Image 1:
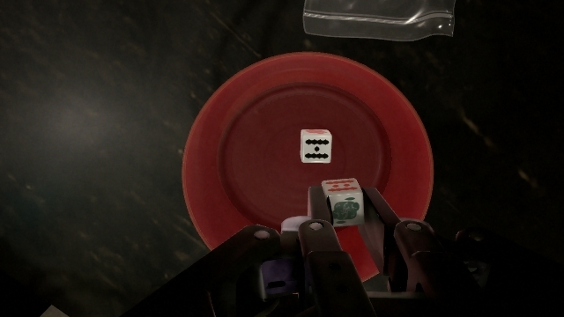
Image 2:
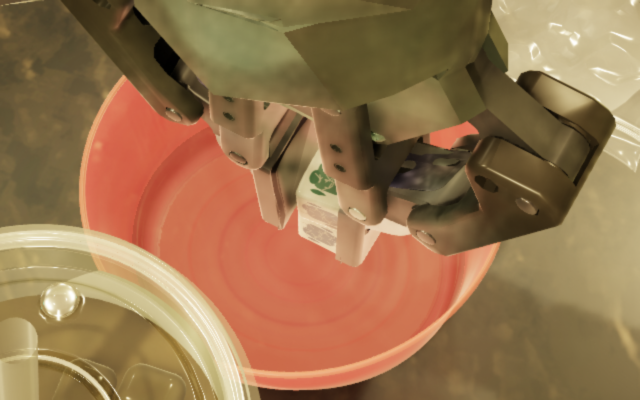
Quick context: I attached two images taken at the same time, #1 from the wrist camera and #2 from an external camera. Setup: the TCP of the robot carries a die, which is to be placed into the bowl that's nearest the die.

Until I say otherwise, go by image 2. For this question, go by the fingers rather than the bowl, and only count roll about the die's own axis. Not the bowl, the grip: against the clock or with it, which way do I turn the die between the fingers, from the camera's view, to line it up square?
with

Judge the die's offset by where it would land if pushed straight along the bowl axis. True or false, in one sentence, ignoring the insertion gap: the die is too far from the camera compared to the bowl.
False, it is not too far from the camera.

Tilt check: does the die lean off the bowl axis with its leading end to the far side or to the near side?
far side

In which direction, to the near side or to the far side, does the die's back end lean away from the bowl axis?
near side

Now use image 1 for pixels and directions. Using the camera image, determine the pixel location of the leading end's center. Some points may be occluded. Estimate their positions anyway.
(339, 194)

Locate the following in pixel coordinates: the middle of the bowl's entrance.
(306, 183)

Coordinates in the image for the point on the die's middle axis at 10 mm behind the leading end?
(343, 203)

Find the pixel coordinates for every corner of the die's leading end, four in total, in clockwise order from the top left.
(320, 180), (355, 176), (357, 208), (323, 212)

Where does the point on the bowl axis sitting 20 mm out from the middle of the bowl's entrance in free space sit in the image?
(308, 197)

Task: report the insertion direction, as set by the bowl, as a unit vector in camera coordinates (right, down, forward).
[0.01, -0.23, 0.97]

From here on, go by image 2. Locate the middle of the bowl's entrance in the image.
(293, 176)

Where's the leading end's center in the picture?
(335, 202)

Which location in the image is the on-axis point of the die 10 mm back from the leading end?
(334, 186)

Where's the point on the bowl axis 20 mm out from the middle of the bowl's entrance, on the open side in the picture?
(291, 138)

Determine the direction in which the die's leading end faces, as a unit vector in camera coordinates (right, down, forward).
[0.03, 0.41, 0.91]

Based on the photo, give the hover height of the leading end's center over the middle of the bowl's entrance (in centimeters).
0.45

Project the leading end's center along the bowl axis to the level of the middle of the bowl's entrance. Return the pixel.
(335, 210)

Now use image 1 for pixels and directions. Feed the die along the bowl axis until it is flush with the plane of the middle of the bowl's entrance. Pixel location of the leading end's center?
(338, 191)

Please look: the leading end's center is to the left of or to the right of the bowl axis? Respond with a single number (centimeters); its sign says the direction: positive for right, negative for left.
1.33

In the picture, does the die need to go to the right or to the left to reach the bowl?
It needs to go to the left.
